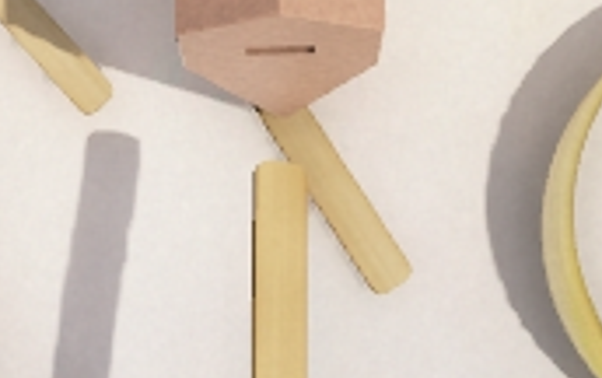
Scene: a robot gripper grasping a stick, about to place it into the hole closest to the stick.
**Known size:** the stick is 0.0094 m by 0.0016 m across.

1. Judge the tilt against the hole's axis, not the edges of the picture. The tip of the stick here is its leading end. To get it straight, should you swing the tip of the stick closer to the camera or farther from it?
closer
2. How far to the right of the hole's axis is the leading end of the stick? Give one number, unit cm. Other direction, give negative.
-0.02
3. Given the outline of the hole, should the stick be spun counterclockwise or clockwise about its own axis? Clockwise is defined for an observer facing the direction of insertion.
Counterclockwise
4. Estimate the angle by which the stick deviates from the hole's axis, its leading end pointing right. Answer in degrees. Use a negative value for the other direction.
0.6
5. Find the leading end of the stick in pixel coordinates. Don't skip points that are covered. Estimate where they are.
(280, 163)
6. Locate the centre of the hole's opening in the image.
(280, 50)
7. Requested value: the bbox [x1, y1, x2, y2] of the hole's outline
[245, 46, 315, 55]
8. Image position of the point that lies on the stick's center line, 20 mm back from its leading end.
(279, 272)
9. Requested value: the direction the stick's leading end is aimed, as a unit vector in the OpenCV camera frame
[0.02, -0.97, 0.26]
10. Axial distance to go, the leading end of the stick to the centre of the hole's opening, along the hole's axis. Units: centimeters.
2.00 cm
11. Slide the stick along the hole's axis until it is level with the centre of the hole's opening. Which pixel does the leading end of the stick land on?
(279, 50)
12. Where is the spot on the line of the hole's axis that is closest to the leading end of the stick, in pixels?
(281, 163)
